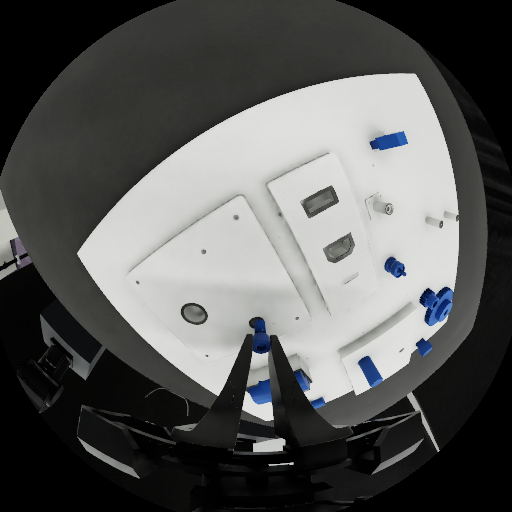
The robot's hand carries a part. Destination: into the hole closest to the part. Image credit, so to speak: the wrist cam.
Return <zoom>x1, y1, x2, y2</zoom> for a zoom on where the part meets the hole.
<zoom>210, 290, 310, 390</zoom>
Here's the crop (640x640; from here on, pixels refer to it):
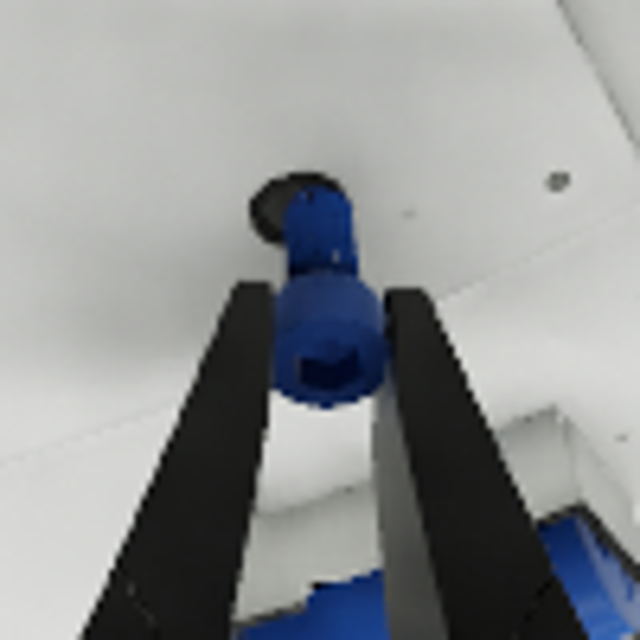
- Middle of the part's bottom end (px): [318, 212]
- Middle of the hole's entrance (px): [300, 212]
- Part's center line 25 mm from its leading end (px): [328, 343]
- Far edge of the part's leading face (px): [320, 239]
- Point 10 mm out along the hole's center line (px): [305, 268]
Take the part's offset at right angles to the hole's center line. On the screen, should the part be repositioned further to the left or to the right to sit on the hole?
It should be repositioned further to the left.
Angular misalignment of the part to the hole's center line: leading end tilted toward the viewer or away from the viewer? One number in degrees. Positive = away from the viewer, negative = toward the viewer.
8
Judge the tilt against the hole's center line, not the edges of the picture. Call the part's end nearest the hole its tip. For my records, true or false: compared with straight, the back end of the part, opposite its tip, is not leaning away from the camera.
True
